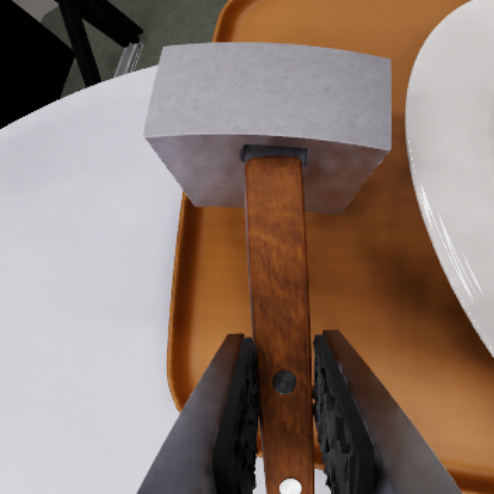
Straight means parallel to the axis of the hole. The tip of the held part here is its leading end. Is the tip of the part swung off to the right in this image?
No.

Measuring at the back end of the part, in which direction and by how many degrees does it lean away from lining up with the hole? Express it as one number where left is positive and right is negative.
-7°

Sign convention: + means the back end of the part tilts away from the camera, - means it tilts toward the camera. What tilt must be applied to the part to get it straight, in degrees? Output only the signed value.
+7

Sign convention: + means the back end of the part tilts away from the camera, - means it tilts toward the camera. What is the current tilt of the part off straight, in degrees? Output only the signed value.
-7

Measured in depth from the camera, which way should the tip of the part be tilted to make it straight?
Toward the camera

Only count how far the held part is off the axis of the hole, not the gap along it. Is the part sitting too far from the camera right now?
Yes

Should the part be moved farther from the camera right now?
No
